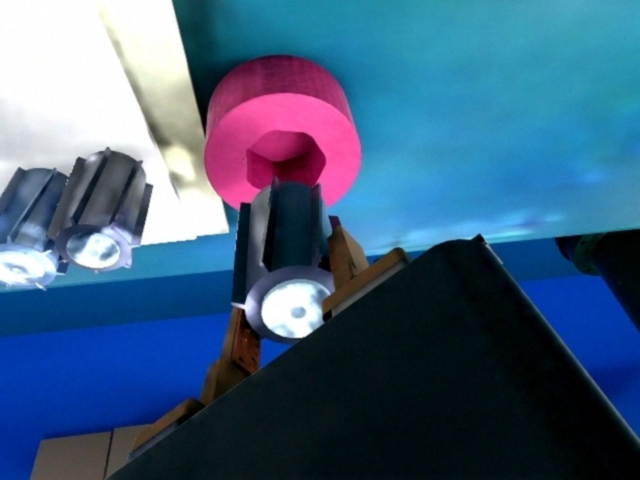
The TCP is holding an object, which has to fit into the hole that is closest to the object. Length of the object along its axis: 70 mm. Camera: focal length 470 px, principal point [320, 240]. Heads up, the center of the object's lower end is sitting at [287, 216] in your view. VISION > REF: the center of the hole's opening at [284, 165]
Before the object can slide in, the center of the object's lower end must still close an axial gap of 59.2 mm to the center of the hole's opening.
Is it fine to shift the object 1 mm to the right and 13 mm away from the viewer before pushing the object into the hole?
No. Tilt the object's tail end 13° away from the viewer, pivoting on its leading end. Then make that move, and guide it straight in.
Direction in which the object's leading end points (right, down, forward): [-0.11, -0.55, 0.83]
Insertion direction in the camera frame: [-0.12, -0.72, 0.68]
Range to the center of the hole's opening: 28.8 cm
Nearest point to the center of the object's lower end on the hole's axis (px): [292, 235]
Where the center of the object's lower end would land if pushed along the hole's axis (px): [280, 146]
